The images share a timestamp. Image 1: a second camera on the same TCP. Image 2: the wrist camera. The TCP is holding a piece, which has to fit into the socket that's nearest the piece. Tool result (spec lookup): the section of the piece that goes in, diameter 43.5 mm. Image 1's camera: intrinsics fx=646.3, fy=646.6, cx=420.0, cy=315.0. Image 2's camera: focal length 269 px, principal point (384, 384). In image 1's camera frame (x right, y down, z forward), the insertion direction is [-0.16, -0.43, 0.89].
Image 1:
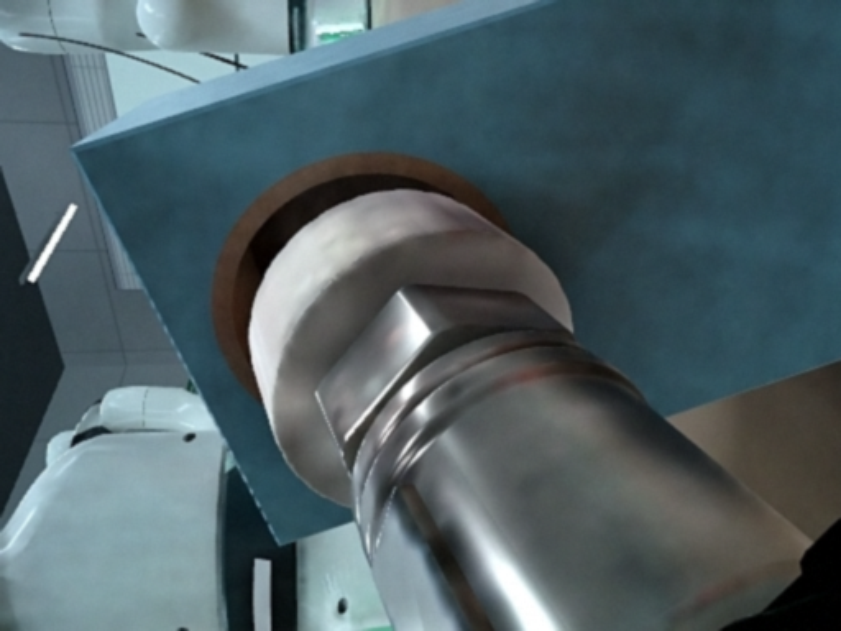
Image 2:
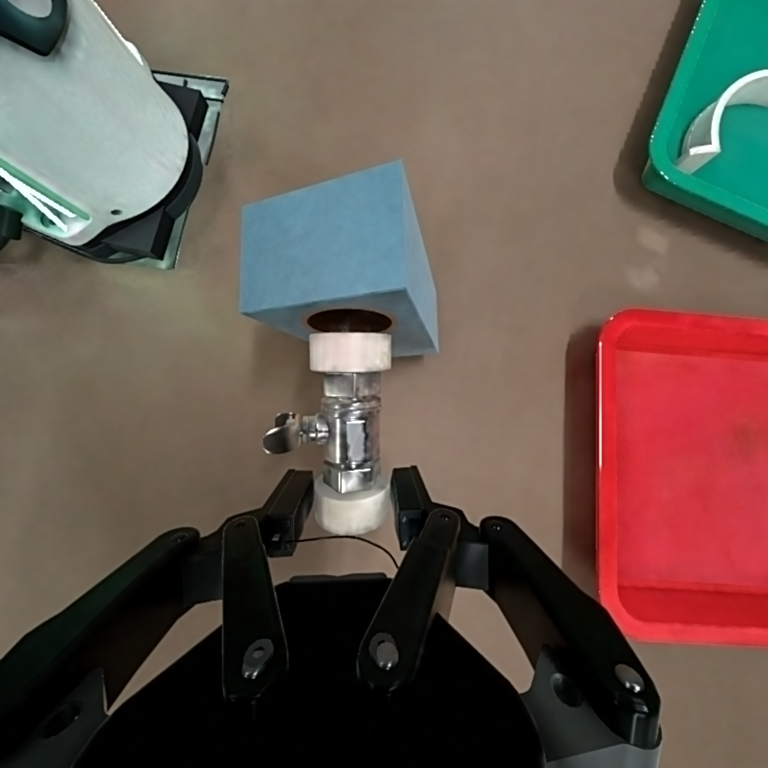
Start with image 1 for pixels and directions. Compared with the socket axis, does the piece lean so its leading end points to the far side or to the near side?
Near side
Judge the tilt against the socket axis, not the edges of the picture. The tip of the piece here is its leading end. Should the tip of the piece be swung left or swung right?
It should be swung right.
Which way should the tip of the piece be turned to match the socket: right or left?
Right
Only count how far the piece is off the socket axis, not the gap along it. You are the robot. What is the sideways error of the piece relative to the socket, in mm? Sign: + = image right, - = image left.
+1.9 mm
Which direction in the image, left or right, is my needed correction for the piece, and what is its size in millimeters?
Left, 1.9 mm
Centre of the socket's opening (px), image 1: (374, 310)
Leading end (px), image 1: (390, 324)
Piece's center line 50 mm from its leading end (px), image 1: (565, 560)
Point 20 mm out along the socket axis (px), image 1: (388, 371)
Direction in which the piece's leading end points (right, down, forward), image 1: [-0.37, -0.43, 0.83]
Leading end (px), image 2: (350, 335)
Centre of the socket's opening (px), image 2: (350, 324)
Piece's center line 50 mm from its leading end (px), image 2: (352, 424)
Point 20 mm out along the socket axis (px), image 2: (350, 360)
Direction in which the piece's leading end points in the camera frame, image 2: [0.00, -0.99, -0.12]
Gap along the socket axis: 5.6 mm
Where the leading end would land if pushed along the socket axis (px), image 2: (350, 325)
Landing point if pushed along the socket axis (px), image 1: (386, 309)
